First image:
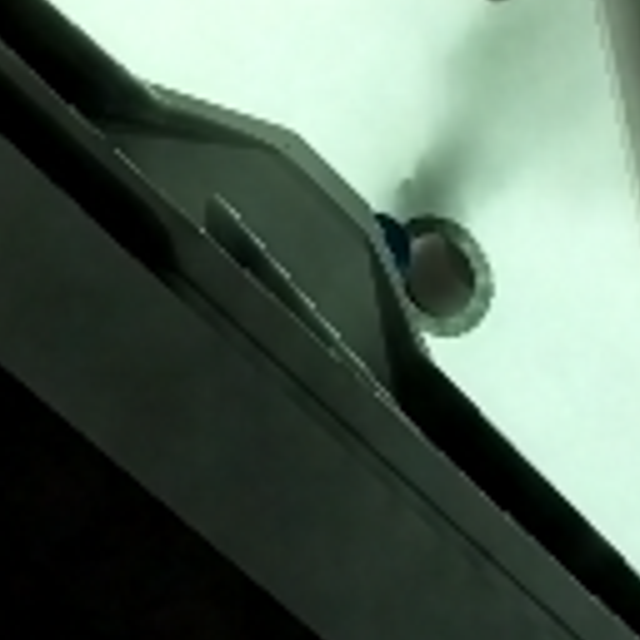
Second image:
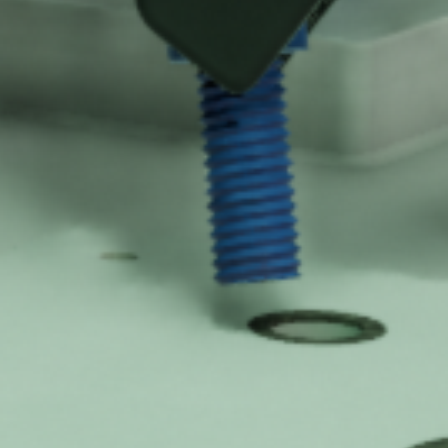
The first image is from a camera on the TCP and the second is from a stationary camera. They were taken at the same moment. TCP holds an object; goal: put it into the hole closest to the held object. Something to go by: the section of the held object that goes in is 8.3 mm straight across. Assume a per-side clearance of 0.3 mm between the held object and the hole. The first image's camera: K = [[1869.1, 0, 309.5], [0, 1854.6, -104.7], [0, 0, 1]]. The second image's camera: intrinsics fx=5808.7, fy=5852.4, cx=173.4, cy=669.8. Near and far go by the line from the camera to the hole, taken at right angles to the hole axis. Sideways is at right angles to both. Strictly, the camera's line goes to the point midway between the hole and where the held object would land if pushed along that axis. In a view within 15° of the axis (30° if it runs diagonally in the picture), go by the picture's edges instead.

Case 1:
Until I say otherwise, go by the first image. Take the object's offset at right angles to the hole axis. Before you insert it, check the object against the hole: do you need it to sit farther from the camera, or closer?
Closer
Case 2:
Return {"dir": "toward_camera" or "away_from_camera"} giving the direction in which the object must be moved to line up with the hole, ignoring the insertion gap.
{"dir": "toward_camera"}
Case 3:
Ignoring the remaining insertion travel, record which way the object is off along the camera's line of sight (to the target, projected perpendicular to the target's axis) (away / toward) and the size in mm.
Away, 2.5 mm
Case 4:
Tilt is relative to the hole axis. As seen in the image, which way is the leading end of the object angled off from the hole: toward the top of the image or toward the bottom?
bottom
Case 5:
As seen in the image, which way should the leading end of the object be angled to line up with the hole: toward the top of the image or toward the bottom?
top
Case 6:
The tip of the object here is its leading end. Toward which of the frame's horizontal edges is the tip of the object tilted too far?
Toward the bottom edge
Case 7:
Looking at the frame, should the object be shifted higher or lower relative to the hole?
Lower
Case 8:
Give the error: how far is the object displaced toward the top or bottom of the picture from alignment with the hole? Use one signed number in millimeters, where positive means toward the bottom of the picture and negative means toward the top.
-5.1 mm
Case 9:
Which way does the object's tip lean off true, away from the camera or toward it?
Away
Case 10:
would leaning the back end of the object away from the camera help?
yes
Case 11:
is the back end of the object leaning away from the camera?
no
